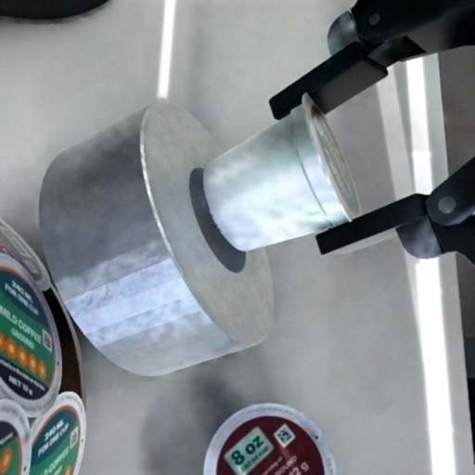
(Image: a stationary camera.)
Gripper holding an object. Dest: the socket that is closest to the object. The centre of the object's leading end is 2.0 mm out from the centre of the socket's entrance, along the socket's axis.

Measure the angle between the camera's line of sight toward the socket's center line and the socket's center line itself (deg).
70 deg
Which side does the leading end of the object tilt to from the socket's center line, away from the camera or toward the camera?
away
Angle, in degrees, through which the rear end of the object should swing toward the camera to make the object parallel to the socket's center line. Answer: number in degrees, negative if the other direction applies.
-4
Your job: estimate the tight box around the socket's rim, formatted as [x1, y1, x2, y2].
[189, 167, 245, 272]
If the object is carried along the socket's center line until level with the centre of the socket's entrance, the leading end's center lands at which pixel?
(221, 209)
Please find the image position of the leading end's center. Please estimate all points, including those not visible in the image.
(225, 207)
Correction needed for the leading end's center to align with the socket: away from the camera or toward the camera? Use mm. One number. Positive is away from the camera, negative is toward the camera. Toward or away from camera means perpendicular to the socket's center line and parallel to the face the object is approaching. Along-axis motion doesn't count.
-5.8
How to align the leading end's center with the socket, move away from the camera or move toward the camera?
toward
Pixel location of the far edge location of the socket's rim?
(235, 212)
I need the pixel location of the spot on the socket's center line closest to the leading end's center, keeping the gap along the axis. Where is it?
(224, 217)
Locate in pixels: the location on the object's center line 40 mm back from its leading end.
(323, 166)
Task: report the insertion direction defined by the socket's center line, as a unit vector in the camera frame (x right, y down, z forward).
[-0.88, 0.35, 0.32]
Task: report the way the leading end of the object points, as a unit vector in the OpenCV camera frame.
[-0.86, 0.34, 0.38]
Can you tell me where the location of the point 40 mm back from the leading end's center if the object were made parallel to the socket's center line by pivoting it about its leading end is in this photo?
(324, 165)
